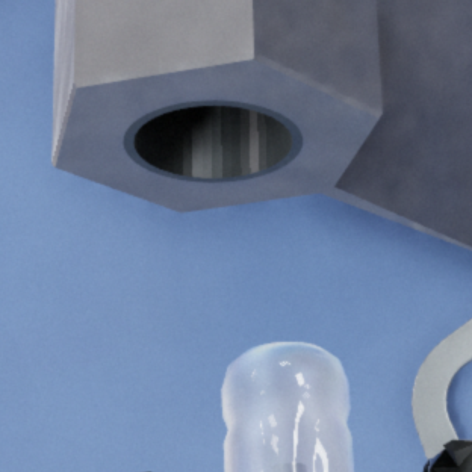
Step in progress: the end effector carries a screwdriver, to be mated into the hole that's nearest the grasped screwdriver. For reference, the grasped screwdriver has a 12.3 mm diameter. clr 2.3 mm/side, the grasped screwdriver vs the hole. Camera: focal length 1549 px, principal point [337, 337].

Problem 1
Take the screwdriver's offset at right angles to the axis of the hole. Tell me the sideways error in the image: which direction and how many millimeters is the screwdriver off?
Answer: Right, 6.6 mm
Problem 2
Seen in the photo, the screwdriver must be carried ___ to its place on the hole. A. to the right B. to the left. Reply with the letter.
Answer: B
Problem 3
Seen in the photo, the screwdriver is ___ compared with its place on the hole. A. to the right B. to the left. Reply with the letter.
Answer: A
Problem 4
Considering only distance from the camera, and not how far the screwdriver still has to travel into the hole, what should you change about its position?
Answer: Move it farther from the camera
